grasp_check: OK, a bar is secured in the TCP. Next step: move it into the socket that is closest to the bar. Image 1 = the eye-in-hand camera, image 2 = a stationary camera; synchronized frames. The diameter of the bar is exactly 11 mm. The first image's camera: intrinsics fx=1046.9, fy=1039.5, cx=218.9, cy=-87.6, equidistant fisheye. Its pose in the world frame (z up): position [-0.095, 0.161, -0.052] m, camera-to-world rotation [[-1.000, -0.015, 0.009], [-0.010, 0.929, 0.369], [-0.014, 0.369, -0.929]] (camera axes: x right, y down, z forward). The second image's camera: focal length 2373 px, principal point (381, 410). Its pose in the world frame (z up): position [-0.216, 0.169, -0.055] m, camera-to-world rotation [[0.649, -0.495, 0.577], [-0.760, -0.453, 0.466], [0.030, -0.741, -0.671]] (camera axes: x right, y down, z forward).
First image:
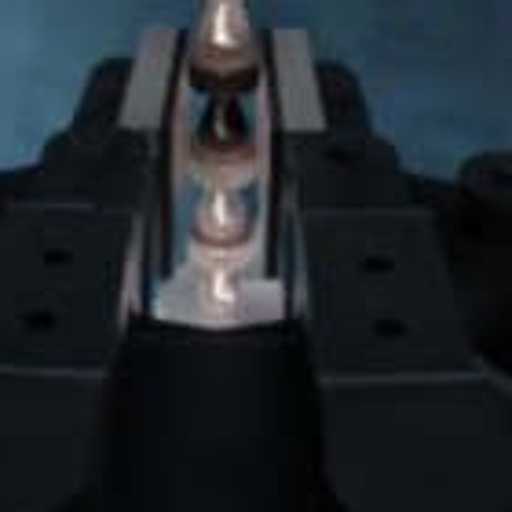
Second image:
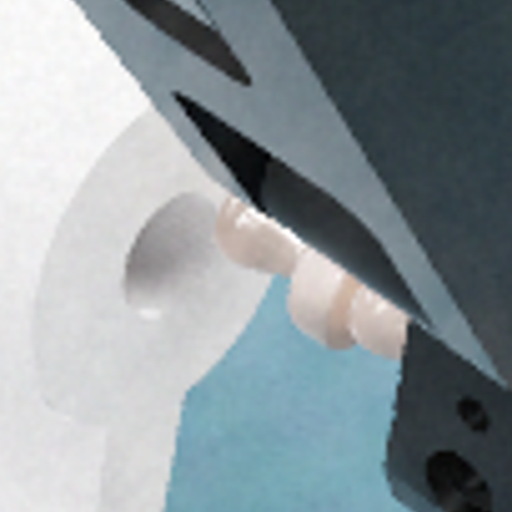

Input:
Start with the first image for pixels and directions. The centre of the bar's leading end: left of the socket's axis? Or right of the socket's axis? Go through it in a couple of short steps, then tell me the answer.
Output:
Leading end at (220, 304), socket at (258, 303)
Gap along the axis ≈ 1.2 mm
Pushed straight in, it lands at (220, 310)
Its miss has a component of 38.3 px left
Scale that way ≈ 5.9 px/mm
Offset = 38.3 / 5.9 = 6.5 mm
Answer: left
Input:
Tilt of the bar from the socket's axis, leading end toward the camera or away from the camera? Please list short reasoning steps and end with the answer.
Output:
Leading end at (220, 304)
50 mm back along its center line: (224, 41)
If it were straight, that would be at (223, 51)
The difference has a component of 9.9 px away from the camera
At about 3.33 px/mm, that's 9.9 / 3.33 = 3.0 mm
Its tail end leans asin(3.0 / 50) = 3° that way, so its leading end points toward the camera
Answer: toward
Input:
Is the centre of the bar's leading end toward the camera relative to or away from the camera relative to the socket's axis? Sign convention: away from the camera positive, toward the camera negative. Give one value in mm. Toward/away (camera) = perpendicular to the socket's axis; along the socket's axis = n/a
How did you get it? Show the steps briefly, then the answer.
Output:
The first image: leading end at (220, 304), socket at (258, 303)
The second image: leading end at (232, 211), socket at (171, 255)
Let g be the gap along the axis, d the offset away from the first image's camera, and s the offset to the right in the first image
s ≈ -6.5 mm
In the first image it looks -0.5 mm out along the axis: 0.73 g + 0.68 d + 0.02 s = -0.5
In the second image it looks -6.1 mm across the axis (down is positive): 0.68 d + 0.74 s = -6.1
Solving: g = 1.3 mm, d = -1.9 mm
Answer: -1.9
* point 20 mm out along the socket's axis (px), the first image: (262, 214)
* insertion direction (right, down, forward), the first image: [-0.01, 0.93, 0.37]
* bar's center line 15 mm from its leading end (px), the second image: (359, 292)
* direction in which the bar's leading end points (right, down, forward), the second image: [-0.76, -0.50, 0.43]
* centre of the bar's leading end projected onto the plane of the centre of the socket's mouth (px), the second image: (222, 205)
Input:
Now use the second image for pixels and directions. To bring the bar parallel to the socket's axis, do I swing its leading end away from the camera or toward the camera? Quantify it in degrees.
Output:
2° away
